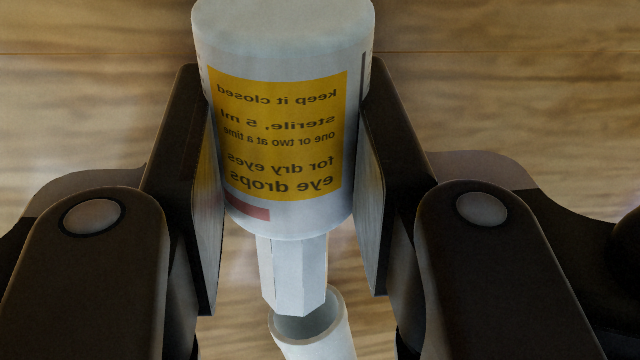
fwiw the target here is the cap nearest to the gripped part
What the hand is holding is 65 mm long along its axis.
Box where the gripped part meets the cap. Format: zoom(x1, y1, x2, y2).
zoom(100, 20, 440, 360)
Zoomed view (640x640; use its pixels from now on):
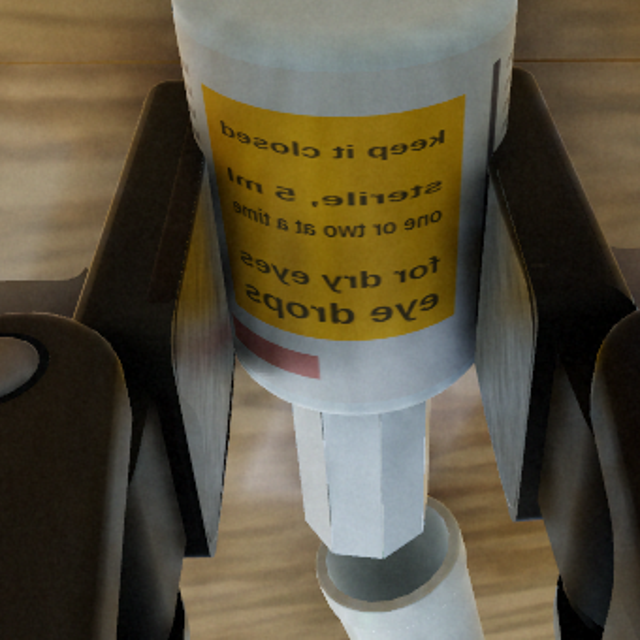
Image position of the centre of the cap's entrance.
[387, 547]
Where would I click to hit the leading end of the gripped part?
[367, 506]
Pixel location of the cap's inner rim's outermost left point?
[327, 571]
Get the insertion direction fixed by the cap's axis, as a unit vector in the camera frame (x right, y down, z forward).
[0.22, 0.79, 0.57]
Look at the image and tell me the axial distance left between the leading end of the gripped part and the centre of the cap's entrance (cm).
1.13 cm
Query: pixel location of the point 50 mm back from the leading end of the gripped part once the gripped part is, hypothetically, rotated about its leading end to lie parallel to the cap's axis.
[225, 130]
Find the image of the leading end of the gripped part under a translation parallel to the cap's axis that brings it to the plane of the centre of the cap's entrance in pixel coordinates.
[389, 565]
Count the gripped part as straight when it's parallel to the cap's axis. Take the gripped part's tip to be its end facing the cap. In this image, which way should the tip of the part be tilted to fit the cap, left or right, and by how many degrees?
Right, 11 degrees
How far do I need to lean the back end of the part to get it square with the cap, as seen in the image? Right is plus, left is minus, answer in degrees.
-11°
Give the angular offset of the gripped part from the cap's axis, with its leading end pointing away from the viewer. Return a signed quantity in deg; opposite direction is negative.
9
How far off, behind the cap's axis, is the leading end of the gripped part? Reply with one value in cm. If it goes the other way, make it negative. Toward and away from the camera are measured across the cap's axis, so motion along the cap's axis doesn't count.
-0.29
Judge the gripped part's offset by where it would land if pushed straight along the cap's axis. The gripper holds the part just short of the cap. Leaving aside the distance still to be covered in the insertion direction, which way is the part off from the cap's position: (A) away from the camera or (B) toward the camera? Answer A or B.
B
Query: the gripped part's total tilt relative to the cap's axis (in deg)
14 degrees
